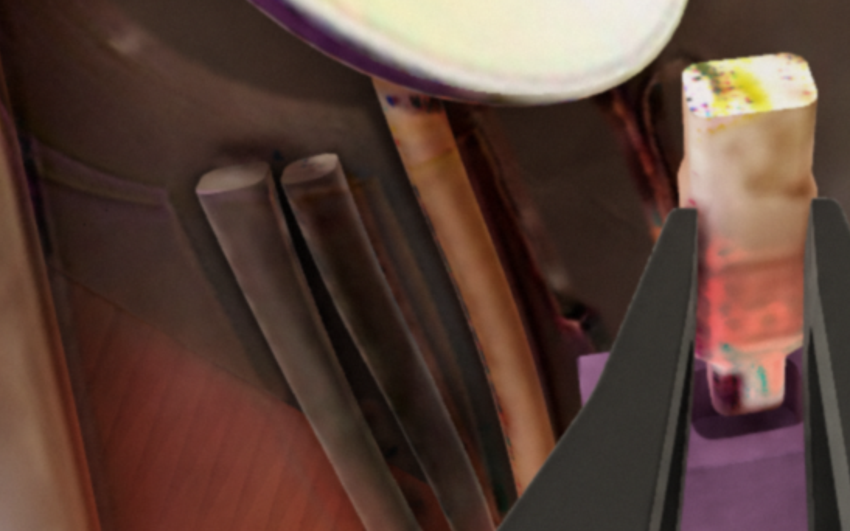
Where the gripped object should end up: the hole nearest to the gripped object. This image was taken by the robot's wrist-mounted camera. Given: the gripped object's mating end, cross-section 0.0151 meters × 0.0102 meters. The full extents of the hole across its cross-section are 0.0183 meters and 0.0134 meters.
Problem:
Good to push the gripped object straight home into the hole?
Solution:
Yes. It's lined up and straight, so push it straight in.
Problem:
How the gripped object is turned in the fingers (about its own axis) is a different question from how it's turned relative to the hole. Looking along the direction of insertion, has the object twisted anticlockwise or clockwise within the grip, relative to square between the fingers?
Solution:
anticlockwise
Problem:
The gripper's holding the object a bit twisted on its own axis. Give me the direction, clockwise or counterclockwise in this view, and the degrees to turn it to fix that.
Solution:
Clockwise, 11°
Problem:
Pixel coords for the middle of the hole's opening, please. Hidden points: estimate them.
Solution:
[746, 397]
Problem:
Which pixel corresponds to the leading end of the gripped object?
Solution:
[745, 385]
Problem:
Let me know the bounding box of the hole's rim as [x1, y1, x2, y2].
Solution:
[681, 354, 814, 443]
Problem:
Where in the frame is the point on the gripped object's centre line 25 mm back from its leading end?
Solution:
[744, 276]
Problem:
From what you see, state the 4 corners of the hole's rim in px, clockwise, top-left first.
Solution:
[681, 372], [793, 354], [814, 423], [696, 443]
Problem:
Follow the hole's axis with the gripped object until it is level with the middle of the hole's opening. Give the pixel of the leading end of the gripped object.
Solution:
[745, 397]
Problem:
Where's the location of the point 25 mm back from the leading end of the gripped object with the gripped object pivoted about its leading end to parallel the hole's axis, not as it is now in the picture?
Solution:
[743, 275]
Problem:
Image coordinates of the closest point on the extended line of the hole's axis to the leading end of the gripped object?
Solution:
[746, 385]
